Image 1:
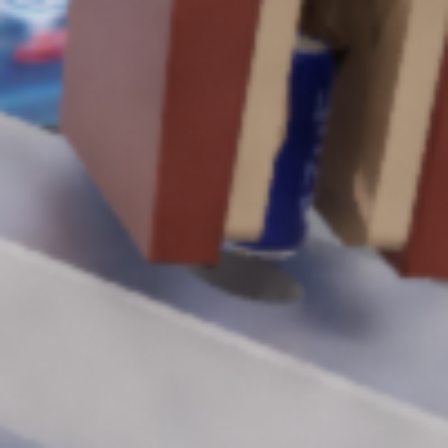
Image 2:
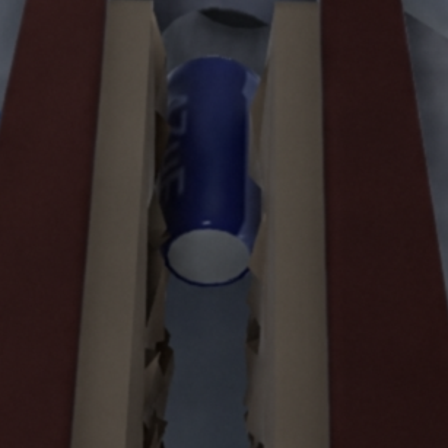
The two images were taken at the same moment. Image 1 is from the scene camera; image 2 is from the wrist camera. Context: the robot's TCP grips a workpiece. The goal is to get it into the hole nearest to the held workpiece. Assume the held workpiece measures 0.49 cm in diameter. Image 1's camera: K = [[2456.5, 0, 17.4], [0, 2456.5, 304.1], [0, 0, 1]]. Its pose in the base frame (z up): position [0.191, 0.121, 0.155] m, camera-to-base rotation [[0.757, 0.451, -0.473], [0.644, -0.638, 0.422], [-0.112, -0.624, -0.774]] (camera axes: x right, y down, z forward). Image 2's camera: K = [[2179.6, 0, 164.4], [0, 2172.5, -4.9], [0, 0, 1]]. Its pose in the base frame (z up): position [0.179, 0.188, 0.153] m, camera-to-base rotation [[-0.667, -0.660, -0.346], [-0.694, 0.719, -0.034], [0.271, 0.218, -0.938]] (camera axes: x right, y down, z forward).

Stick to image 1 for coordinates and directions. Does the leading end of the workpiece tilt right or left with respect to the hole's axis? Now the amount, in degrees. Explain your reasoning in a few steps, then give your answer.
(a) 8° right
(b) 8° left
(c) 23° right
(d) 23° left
Leading end at (257, 243)
10 mm back along its center line: (288, 59)
If it were straight, that would be at (314, 66)
The difference has a component of 27.1 px left
At about 19.65 px/mm, that's 27.1 / 19.65 = 1.4 mm
Its tail end leans asin(1.4 / 10) = 8° that way, so its leading end points right
Answer: a

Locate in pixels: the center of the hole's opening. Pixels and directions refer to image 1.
(242, 275)

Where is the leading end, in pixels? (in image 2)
(213, 85)

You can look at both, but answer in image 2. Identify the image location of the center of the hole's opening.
(223, 60)

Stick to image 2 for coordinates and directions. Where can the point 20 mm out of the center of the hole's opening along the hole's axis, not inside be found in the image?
(157, 364)

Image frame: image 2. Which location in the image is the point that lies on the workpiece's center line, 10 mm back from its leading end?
(209, 241)

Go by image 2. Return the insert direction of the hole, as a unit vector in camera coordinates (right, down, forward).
[0.16, -0.62, 0.77]

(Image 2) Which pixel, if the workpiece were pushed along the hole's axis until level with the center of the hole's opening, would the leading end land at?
(218, 61)

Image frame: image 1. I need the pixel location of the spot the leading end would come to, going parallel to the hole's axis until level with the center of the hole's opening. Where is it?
(246, 275)

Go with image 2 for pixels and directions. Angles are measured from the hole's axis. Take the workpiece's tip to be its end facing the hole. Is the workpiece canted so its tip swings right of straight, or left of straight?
Left
